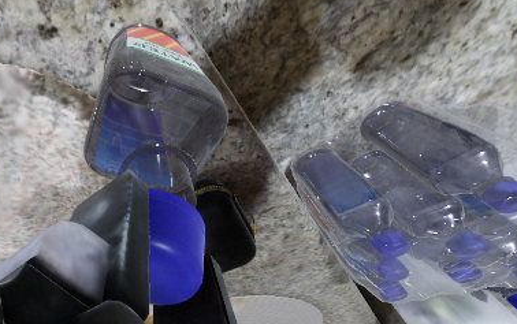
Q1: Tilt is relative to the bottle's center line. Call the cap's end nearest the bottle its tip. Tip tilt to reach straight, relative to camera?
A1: 2.4° toward the camera.

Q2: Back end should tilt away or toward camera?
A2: away

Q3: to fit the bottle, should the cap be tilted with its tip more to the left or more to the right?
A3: left

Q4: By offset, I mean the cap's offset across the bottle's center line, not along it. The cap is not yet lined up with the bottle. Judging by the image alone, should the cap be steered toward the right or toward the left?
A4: Toward the right

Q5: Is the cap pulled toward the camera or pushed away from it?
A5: pulled

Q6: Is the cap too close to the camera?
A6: Yes.
